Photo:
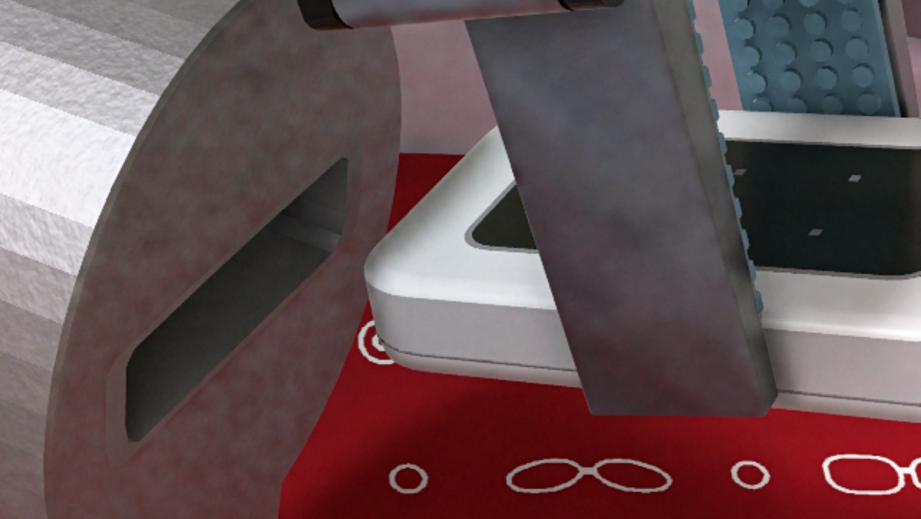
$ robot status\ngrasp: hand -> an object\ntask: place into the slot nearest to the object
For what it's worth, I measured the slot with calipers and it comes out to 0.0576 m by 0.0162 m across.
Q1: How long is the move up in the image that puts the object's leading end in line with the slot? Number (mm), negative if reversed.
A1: -17.9
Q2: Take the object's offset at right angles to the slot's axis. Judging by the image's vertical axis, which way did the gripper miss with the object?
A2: Up
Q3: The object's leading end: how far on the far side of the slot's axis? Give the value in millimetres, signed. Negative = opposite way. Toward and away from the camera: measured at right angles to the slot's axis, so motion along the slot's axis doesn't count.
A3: 23.9
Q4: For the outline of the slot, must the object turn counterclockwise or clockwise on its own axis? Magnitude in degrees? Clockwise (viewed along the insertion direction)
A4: 0 deg
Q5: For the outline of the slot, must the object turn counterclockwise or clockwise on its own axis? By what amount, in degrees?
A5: 0 deg
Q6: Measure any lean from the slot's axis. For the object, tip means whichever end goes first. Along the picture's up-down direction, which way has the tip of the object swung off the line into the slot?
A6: Downward
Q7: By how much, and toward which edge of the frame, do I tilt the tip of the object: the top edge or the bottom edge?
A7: 13° toward the top edge
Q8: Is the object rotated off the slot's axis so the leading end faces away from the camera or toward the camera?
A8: Away
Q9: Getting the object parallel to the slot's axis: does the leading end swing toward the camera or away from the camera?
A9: Toward
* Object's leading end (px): [436, 226]
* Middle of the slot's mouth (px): [242, 294]
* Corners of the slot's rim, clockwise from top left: [125, 355], [349, 147], [343, 241], [125, 455]
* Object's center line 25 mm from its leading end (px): [596, 238]
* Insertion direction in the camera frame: [-0.88, -0.32, 0.36]
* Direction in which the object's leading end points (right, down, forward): [-0.86, -0.08, 0.50]
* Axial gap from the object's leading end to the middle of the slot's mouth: 14.0 mm
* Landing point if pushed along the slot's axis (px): [349, 196]
